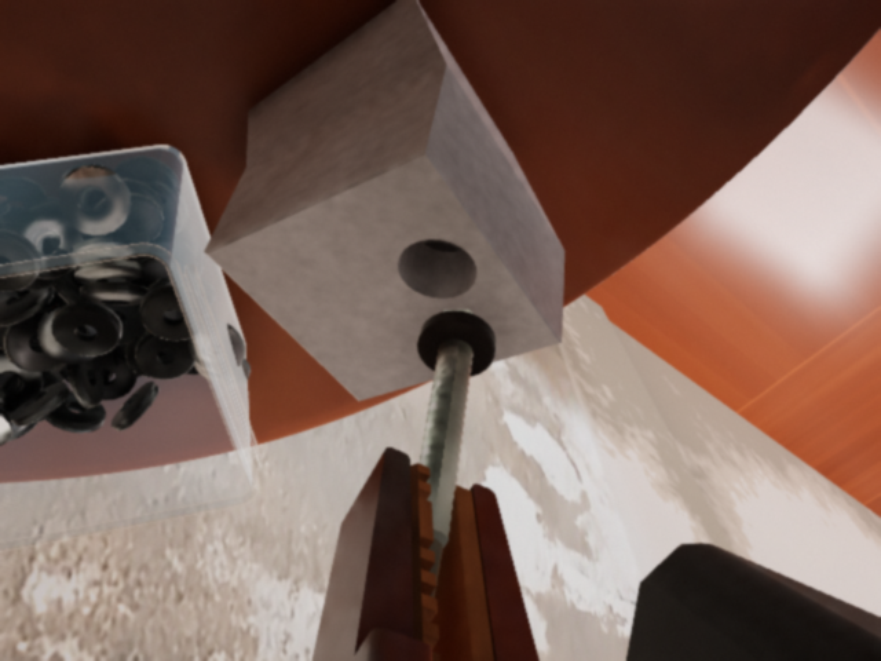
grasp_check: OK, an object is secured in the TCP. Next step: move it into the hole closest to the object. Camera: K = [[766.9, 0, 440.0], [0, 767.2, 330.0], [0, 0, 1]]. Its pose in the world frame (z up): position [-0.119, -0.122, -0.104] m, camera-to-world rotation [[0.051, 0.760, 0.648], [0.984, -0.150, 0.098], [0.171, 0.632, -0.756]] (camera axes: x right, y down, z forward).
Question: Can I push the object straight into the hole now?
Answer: Not yet. Tilt the object's rear end 6 deg away from the camera, pivoting on its leading end. Move the object 6 mm left and 2 mm toward the camera. Then slide it straight in.

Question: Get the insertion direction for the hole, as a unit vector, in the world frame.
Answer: [-0.12, 0.30, -0.95]

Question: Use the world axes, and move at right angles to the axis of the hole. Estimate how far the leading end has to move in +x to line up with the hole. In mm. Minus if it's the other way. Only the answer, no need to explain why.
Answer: -3

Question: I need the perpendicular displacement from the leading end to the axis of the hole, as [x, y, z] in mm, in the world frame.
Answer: [-2.8, -5.3, -1.3]

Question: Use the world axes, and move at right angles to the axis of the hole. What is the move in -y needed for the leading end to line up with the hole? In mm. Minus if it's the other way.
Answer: 5
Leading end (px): (459, 325)
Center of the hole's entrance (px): (437, 270)
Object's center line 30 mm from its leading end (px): (440, 454)
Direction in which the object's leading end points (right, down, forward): [0.12, -0.67, 0.73]
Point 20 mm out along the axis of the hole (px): (422, 349)
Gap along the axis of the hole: 11 mm
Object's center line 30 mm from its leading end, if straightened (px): (438, 465)
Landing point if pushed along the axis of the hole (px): (466, 281)
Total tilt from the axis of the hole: 6 deg
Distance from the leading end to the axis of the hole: 6 mm
